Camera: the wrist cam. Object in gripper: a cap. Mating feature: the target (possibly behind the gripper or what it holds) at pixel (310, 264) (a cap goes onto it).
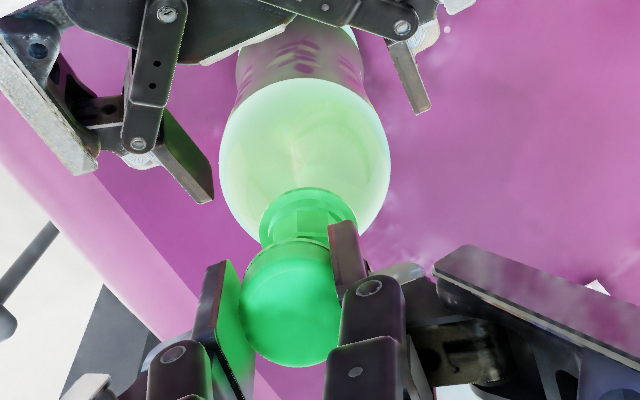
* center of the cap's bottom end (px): (297, 290)
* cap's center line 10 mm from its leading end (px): (297, 306)
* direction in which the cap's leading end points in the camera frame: [-0.03, -0.26, 0.96]
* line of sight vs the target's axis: 35°
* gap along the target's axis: 24.7 mm
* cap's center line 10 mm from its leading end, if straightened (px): (298, 314)
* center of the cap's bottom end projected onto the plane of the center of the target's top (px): (296, 240)
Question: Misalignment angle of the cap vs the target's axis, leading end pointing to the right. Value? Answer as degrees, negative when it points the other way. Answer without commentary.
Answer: 0
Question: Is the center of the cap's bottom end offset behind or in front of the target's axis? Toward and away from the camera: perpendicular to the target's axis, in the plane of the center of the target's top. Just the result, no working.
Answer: in front
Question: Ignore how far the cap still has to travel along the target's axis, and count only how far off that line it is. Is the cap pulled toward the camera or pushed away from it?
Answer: pulled
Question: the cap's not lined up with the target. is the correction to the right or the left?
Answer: to the right
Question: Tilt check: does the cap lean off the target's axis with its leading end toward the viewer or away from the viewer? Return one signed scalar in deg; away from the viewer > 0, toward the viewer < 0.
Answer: +14
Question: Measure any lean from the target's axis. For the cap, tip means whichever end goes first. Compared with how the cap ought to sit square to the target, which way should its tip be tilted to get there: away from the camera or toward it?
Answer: Toward it
